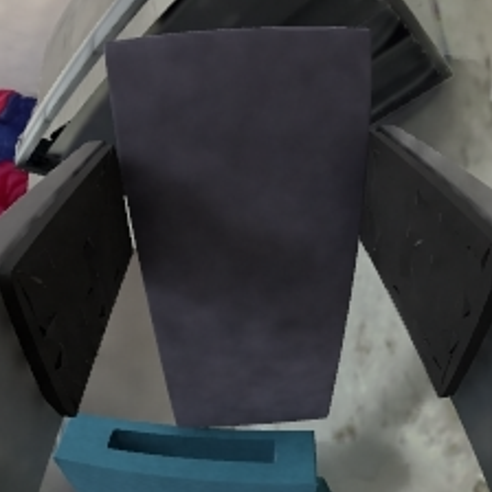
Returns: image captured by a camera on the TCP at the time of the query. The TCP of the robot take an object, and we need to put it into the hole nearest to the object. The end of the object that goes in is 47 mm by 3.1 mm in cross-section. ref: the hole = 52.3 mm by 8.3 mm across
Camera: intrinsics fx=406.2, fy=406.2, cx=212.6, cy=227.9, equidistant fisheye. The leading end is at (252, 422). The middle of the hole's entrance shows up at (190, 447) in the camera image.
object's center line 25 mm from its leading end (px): (252, 371)
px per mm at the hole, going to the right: 3.3
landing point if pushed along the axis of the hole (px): (252, 428)
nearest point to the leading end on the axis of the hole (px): (189, 441)
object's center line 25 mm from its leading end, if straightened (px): (253, 370)
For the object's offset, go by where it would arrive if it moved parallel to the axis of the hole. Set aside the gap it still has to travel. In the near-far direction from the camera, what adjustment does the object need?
Move it nearer the camera.
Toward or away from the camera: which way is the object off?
Away from the camera
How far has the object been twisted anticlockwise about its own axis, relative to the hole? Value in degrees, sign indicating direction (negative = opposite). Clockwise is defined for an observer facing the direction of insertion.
6
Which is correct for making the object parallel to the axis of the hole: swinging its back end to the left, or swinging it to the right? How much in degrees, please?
right, 1 deg
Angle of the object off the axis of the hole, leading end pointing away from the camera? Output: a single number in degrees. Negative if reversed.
1
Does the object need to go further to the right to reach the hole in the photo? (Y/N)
N
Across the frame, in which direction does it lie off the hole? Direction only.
right
